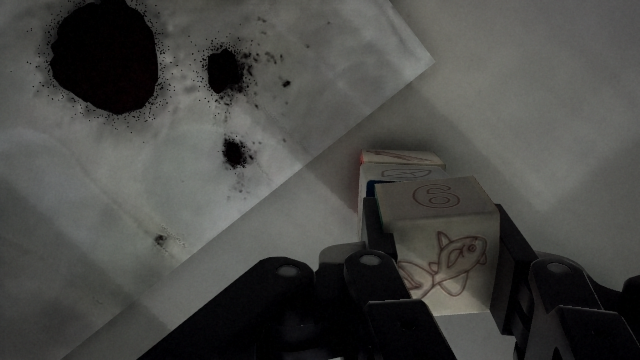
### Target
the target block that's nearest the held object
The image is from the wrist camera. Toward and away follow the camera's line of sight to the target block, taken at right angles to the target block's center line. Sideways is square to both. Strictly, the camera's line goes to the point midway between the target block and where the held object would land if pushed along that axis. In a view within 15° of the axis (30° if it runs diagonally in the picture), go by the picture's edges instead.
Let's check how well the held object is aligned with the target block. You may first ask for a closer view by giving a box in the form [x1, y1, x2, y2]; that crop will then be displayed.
[320, 130, 550, 360]
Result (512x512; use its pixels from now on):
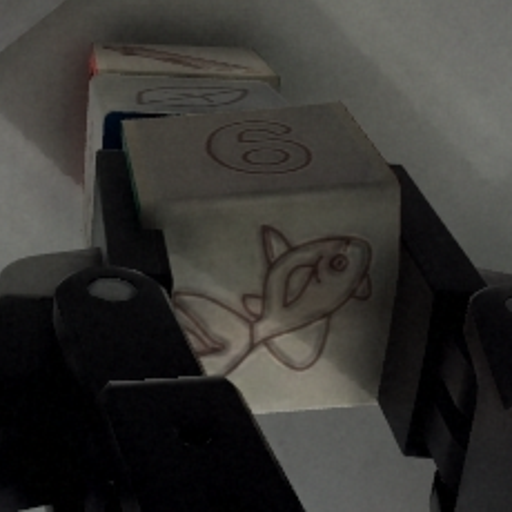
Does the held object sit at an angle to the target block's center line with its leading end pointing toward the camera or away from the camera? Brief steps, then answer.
If it were straight, the held object would be seen about 19° from end-on
It's seen about 25° from end-on
Its rear end leans 25 - 19 = 6° away from the camera, so its leading end points toward the camera
Final answer: toward
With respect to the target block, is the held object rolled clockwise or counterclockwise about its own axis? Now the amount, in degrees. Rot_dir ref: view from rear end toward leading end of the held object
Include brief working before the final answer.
Across its leading end, its midline runs from (126, 216) to (339, 198)
Matched to the target block, that would run from (126, 202) to (338, 212)
So it's rolled about 8° counterclockwise
Final answer: counterclockwise, 8°
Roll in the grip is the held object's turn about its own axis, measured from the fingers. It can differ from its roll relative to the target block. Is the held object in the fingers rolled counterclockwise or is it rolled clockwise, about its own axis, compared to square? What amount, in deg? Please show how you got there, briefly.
Across its leading end, its midline runs from (126, 216) to (339, 198)
Square in the fingers, that would run from (126, 203) to (339, 211)
So it's rolled about 8° counterclockwise
Final answer: counterclockwise, 8°
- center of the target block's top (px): (202, 216)
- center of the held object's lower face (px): (232, 207)
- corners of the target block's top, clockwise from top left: (103, 111), (317, 121), (297, 317), (91, 307)
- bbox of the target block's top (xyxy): [91, 111, 317, 317]
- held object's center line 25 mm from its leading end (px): (266, 289)
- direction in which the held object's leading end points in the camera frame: [0.01, -0.33, 0.94]
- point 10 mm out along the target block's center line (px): (212, 238)
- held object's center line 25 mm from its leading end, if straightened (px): (266, 267)
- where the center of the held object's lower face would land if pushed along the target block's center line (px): (230, 204)
